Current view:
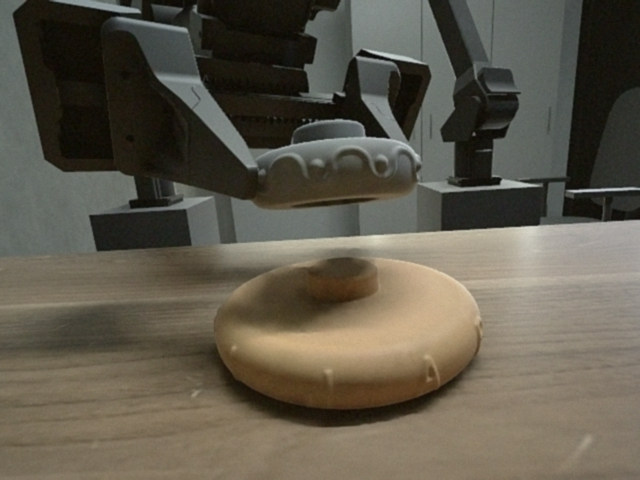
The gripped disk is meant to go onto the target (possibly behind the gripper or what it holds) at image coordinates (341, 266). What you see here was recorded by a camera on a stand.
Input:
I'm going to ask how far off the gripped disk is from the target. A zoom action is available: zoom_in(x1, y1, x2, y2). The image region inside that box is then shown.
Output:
zoom_in(200, 70, 460, 330)
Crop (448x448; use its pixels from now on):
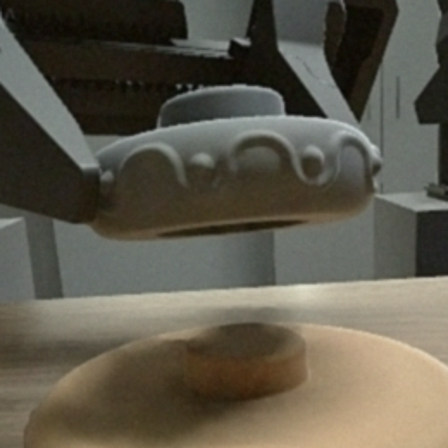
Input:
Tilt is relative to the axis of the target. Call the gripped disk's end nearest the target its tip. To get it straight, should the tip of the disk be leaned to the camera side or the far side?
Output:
Lean it 12° to the far side.
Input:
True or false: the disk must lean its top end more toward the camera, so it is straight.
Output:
True
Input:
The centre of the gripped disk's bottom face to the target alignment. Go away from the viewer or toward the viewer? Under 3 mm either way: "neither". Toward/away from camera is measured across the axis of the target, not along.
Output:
Toward
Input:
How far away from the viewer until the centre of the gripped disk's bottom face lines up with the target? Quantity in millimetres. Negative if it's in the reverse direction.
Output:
-3.8
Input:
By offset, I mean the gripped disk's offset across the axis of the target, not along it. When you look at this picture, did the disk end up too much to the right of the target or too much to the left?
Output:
left
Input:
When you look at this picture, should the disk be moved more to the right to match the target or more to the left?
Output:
right
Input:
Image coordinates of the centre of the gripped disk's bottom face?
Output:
(231, 229)
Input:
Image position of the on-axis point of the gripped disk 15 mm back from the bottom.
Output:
(225, 157)
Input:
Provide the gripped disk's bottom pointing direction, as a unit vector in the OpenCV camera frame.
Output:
[0.09, 1.00, 0.04]
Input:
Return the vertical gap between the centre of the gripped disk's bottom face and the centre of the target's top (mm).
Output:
22.8
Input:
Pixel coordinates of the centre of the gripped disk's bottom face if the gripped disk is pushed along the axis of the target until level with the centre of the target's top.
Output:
(237, 332)
